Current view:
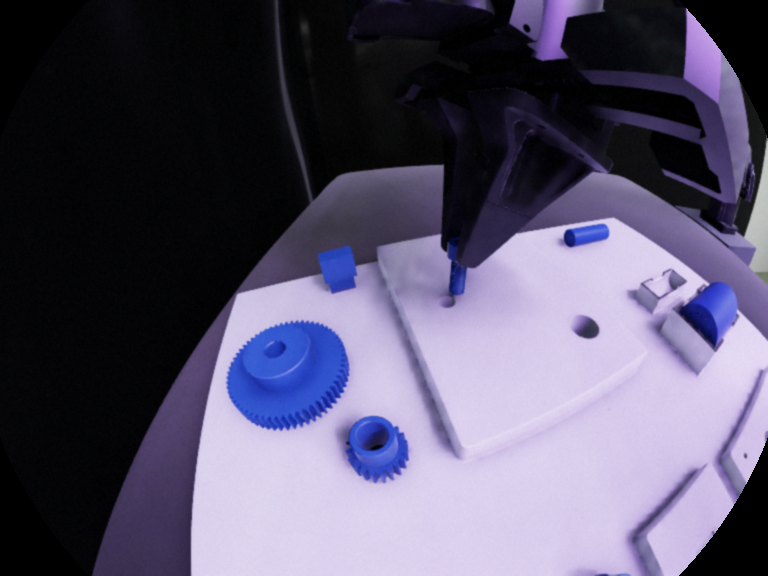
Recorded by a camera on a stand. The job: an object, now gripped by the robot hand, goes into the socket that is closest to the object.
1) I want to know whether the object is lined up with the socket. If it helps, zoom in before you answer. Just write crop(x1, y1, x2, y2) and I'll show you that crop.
crop(400, 230, 500, 330)
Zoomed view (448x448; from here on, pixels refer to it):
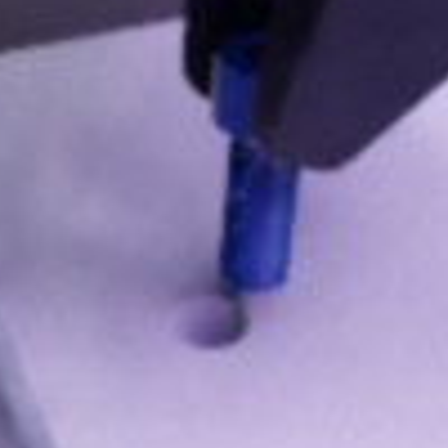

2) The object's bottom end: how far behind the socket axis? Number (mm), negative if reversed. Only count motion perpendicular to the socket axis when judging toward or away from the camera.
+5.9
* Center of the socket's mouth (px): [209, 321]
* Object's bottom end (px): [253, 273]
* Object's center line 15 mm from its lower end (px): [262, 162]
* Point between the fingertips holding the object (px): [268, 134]
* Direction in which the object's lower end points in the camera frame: [0.07, 0.83, 0.56]
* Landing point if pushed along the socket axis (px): [252, 291]
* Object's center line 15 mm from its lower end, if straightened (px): [257, 165]
